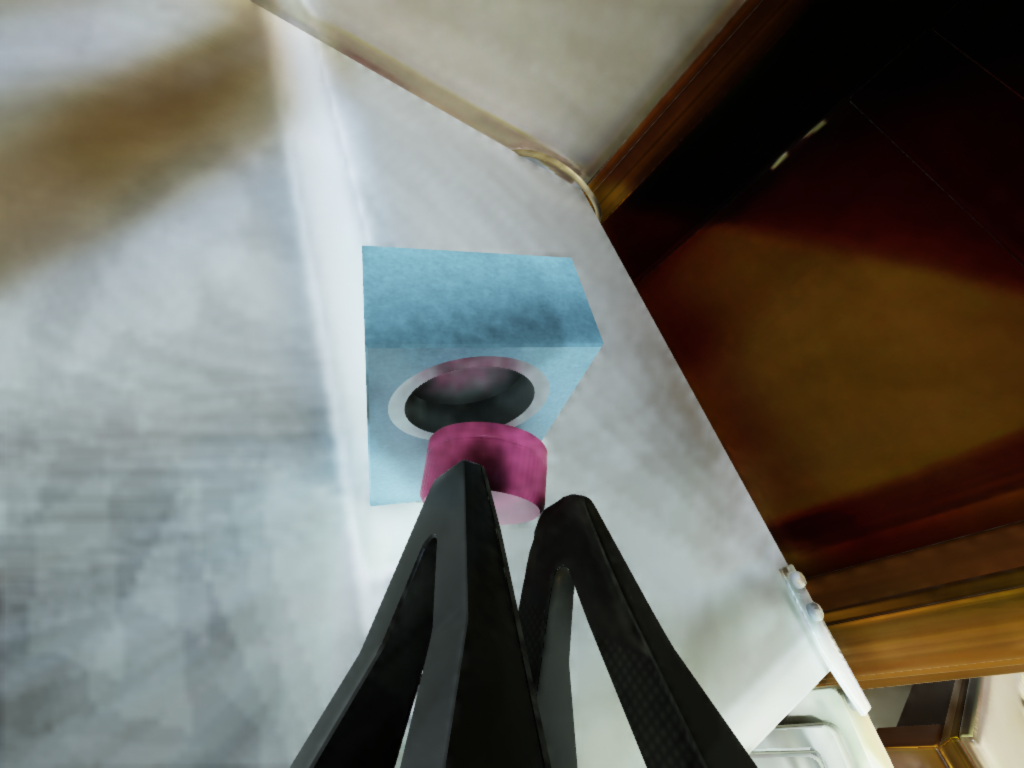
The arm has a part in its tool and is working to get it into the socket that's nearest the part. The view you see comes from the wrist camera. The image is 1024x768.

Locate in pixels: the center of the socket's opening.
(471, 404)
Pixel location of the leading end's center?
(488, 448)
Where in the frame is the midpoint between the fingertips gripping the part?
(516, 488)
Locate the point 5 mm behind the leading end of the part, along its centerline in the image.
(486, 466)
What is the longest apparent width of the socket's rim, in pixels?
131 px
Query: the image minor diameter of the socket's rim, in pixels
65 px
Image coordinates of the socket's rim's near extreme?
(464, 368)
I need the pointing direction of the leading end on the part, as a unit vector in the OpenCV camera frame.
[0.07, -0.85, 0.53]
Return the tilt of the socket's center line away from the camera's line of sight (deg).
60.2 degrees
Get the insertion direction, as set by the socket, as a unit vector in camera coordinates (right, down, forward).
[-0.19, -0.83, 0.52]
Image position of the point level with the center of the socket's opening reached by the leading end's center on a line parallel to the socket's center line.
(484, 427)
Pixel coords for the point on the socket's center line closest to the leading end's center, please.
(474, 426)
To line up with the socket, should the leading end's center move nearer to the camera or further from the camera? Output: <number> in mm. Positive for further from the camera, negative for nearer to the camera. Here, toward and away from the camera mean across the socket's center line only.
-13.6
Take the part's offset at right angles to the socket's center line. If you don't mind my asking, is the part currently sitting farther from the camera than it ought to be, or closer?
farther
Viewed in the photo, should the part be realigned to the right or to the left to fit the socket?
Left
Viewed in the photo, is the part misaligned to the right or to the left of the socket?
Right
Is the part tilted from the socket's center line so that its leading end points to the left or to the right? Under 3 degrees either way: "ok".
right
